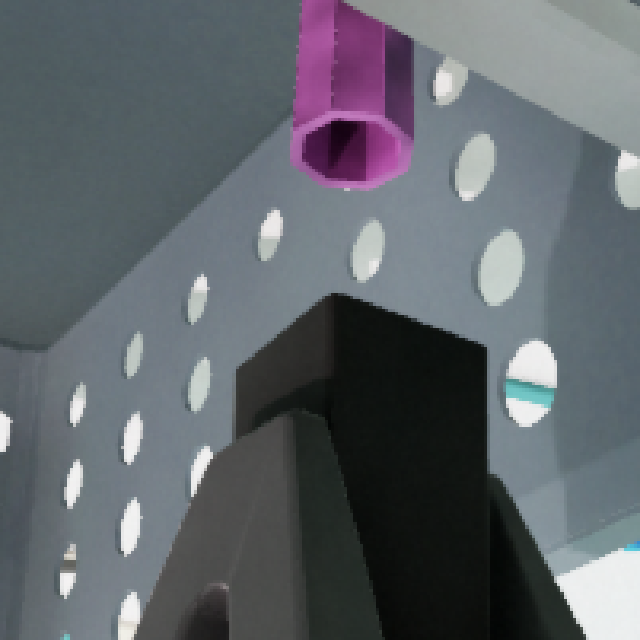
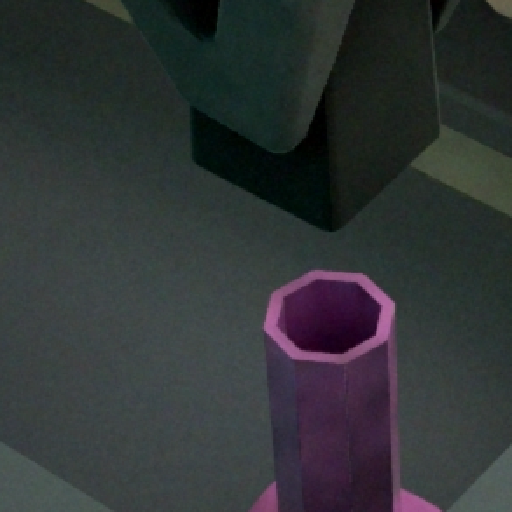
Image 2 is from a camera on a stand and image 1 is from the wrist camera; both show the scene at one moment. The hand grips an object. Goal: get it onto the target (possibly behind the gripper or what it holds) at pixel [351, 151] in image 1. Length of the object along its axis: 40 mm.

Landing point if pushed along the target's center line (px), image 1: x=365, y=152
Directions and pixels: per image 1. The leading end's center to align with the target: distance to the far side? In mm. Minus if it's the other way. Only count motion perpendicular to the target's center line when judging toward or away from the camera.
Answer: -0.1
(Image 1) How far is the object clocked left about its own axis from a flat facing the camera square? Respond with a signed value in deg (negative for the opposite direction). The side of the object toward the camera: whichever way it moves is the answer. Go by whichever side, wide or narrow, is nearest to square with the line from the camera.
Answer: -34
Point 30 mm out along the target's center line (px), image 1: x=343, y=379
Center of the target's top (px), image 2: x=329, y=315
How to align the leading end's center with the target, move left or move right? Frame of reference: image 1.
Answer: Left
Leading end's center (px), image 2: x=317, y=144
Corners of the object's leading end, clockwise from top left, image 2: x=185, y=159, x=301, y=58, x=446, y=129, x=333, y=236
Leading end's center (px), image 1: x=359, y=361
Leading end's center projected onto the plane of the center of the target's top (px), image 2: x=327, y=326
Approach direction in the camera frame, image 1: [-0.02, -0.76, 0.65]
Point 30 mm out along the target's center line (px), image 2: x=318, y=119
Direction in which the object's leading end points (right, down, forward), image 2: [0.02, 0.71, 0.70]
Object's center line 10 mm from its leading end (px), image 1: x=359, y=452
